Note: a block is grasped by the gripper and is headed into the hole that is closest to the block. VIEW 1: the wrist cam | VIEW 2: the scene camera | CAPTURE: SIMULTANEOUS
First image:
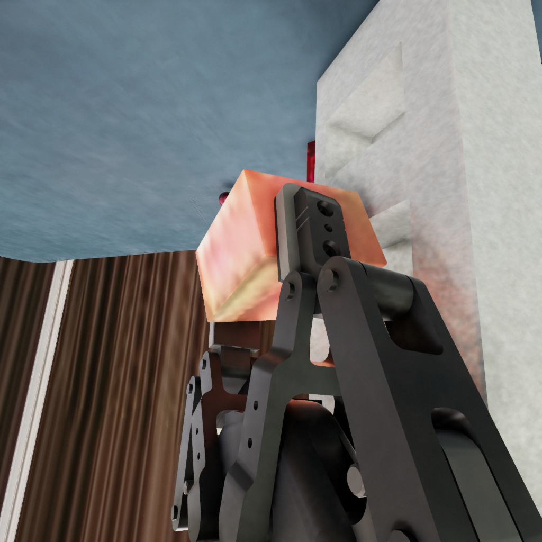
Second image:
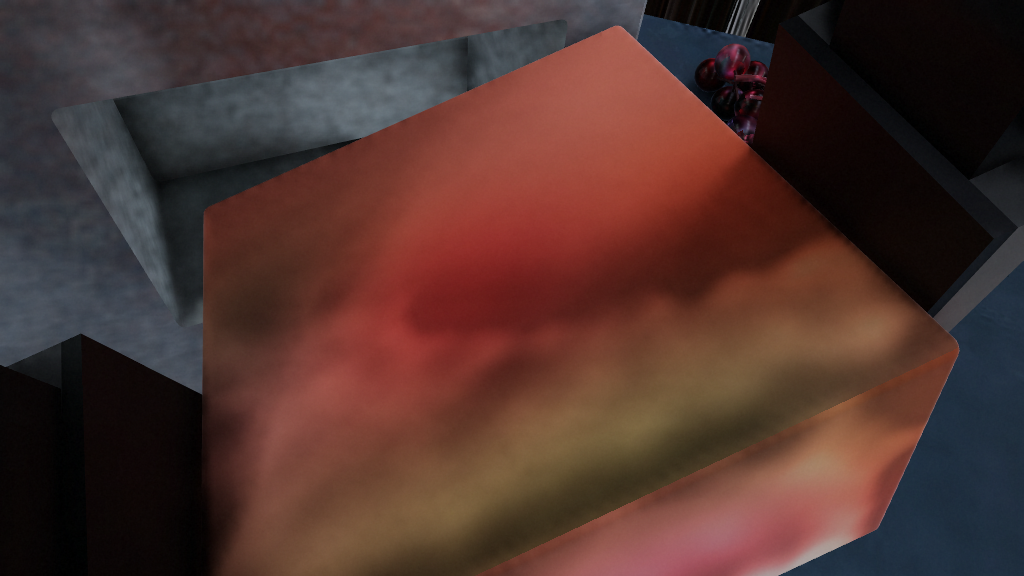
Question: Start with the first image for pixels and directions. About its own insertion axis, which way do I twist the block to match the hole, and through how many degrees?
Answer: Clockwise, through 17 degrees.
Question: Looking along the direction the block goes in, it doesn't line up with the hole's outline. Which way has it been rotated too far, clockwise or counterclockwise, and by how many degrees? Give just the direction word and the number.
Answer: counterclockwise 17
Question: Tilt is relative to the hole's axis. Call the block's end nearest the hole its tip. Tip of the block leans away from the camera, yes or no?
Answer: Yes
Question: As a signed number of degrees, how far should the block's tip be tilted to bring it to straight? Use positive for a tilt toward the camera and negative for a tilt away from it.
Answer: +9°
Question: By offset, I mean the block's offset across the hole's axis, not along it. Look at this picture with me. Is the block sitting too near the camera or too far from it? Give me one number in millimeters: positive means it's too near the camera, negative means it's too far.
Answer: -13 mm
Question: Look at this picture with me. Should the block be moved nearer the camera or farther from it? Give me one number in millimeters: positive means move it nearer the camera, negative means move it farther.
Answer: +13 mm
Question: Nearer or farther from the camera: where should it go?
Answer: nearer
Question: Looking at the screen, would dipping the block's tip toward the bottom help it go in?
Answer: Yes
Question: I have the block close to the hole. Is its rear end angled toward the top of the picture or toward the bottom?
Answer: Bottom
